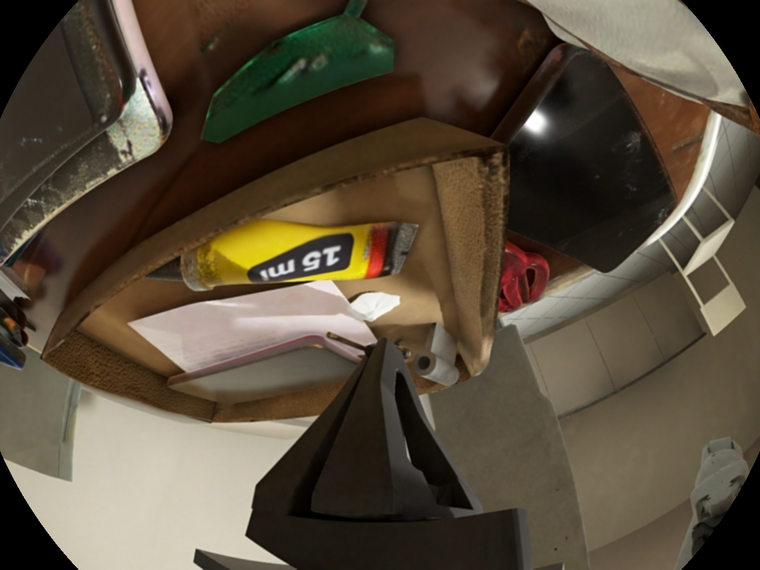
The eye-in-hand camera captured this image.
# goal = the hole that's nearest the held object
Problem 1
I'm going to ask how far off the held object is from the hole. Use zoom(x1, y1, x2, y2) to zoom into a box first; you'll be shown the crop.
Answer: zoom(370, 290, 470, 390)
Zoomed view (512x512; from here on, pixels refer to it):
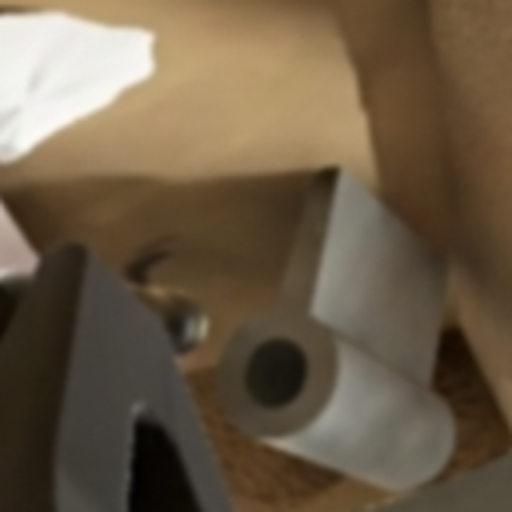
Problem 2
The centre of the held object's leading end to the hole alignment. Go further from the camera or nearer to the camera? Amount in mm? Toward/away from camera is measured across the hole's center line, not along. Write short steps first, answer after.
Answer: Leading end at [178, 324], hole at [275, 373]
Gap along the axis ≈ 19.2 mm
Pushed straight in, it lands at [259, 365]
Its miss has a component of 17.6 px further from the camera
Scale that way ≈ 8.13 px/mm
Offset = 17.6 / 8.13 = 2.2 mm
=> 2.2 mm nearer
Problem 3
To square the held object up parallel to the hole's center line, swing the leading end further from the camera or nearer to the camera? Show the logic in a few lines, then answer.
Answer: Leading end at [178, 324]
30 mm back along its center line: [21, 299]
If it were straight, that would be at [8, 235]
The difference has a component of 38.2 px nearer to the camera
At about 9.78 px/mm, that's 38.2 / 9.78 = 3.9 mm
Its tail end leans asin(3.9 / 30) = 7° that way, so its leading end points further from the camera
=> Nearer
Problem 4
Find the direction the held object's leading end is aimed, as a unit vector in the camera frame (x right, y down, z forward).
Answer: [0.49, 0.27, 0.83]
